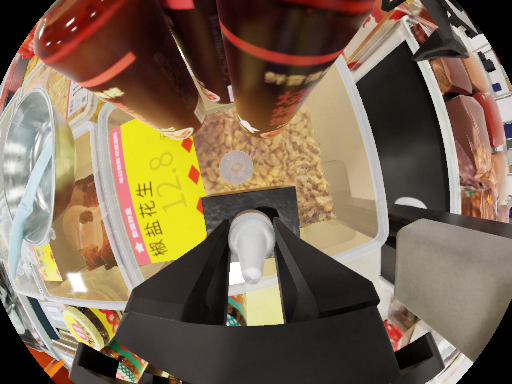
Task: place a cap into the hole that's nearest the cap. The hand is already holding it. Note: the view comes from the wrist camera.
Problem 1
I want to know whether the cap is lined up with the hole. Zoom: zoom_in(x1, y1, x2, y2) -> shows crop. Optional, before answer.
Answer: zoom_in(180, 190, 290, 300)
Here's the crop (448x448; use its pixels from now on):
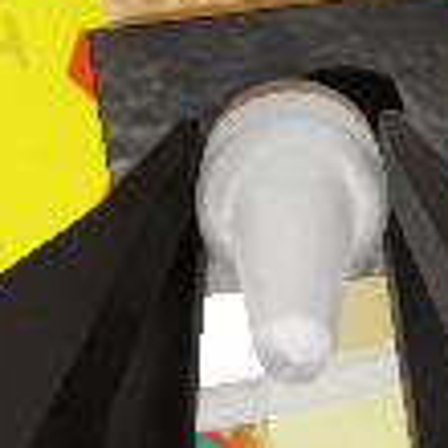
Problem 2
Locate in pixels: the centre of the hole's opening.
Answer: (343,153)
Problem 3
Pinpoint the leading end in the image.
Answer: (291,162)
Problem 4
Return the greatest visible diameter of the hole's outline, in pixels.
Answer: 176
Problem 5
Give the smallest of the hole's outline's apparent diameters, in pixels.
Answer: 168
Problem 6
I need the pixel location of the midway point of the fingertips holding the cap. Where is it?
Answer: (290,147)
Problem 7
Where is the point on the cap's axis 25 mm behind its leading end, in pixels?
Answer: (293,222)
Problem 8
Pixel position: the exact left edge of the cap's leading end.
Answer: (204,162)
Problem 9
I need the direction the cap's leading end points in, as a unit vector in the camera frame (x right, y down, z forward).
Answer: [-0.03, -0.12, 0.99]
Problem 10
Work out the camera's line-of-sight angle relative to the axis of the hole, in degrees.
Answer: 14.3
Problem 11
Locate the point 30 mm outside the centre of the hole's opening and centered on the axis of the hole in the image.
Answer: (361,207)
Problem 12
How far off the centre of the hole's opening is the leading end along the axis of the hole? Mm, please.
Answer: Hard to tell when looking along the axis: probably 0 to 12 mm. A look from the side would settle it.
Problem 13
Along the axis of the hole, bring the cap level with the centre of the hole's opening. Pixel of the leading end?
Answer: (291,157)
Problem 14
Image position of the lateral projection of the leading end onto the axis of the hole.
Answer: (344,157)
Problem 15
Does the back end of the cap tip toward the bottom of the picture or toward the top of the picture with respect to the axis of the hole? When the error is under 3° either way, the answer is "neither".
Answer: Down
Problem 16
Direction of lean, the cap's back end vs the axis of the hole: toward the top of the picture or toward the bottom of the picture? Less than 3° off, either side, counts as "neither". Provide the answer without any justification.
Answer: Down
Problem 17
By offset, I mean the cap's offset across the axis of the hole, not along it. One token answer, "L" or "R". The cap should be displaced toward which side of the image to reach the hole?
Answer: R
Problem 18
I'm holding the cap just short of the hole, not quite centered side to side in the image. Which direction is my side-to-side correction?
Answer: Rightward.
